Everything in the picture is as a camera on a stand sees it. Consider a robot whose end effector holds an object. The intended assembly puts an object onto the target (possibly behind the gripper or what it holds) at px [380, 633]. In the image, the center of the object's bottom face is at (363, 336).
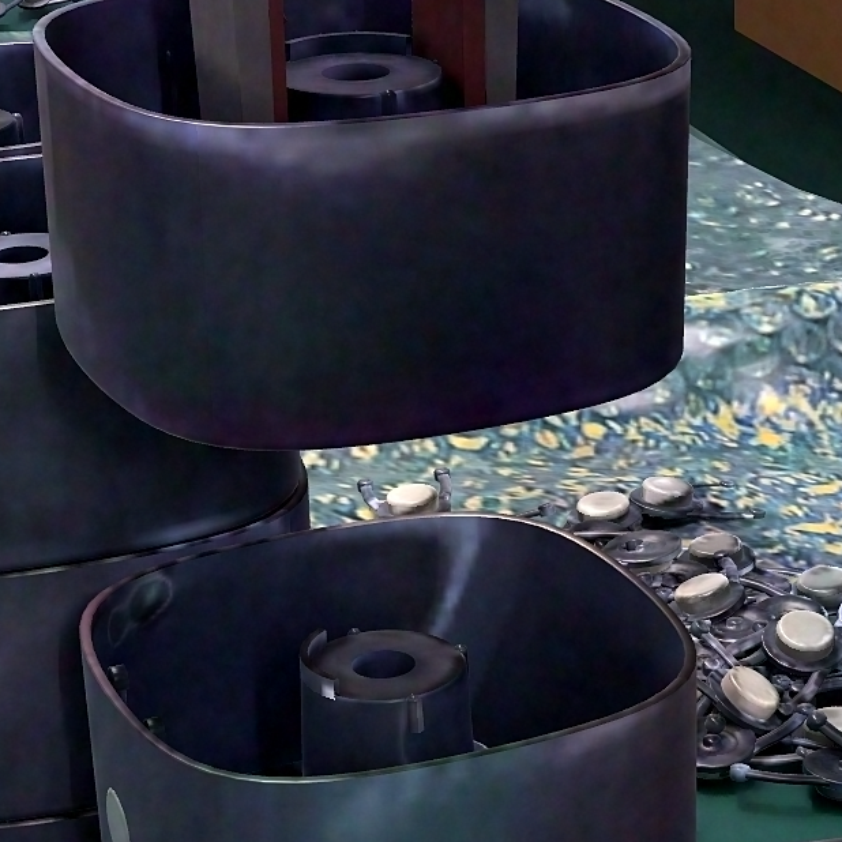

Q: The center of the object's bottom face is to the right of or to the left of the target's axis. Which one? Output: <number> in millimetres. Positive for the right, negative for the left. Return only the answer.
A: -0.3

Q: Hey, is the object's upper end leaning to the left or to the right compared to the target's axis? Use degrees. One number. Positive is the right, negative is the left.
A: 1

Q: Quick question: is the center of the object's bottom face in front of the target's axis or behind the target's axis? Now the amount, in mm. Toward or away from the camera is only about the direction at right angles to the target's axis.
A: 4.5 mm behind

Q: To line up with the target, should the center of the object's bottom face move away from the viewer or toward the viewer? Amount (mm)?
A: 4.5 mm toward
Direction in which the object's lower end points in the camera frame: [0.02, 0.92, 0.38]
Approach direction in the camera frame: [0.04, 0.92, 0.38]
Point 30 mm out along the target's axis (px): (370, 439)
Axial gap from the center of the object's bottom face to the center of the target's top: 43.7 mm
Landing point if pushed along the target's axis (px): (378, 619)
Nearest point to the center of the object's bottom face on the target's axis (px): (365, 347)
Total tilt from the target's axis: 1°
